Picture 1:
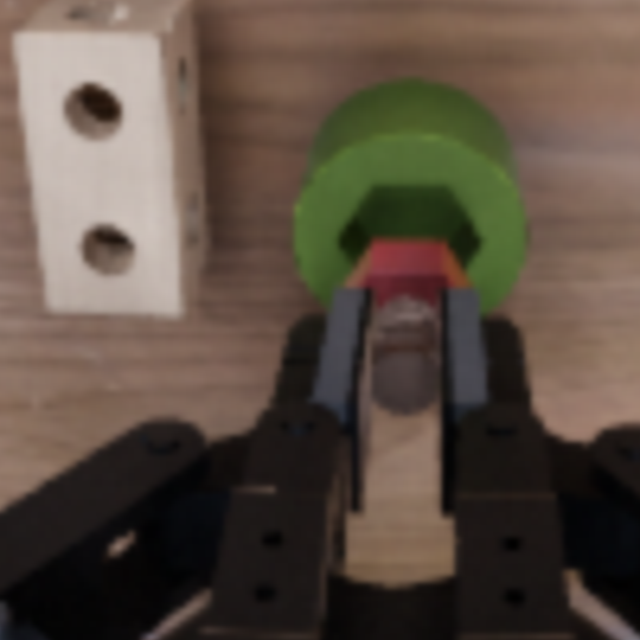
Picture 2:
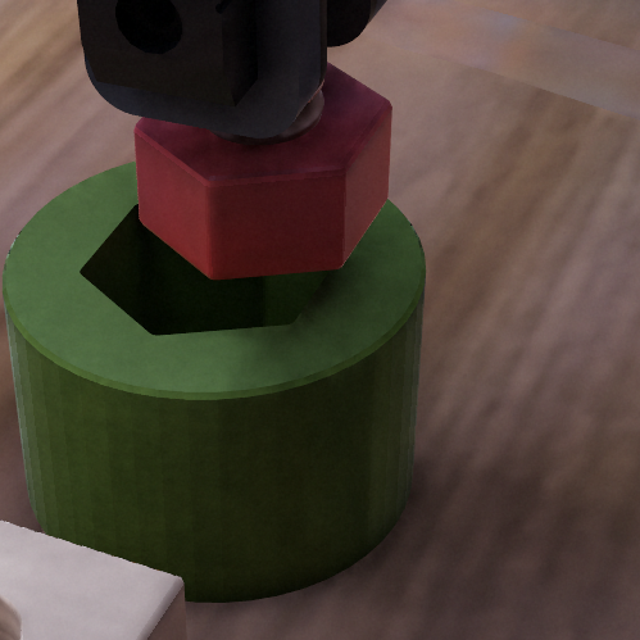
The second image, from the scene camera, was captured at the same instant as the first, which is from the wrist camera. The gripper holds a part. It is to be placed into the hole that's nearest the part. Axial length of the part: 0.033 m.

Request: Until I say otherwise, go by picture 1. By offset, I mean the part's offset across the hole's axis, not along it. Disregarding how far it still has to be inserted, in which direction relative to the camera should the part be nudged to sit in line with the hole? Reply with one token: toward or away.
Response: toward

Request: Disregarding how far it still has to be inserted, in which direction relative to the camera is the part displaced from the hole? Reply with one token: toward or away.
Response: away
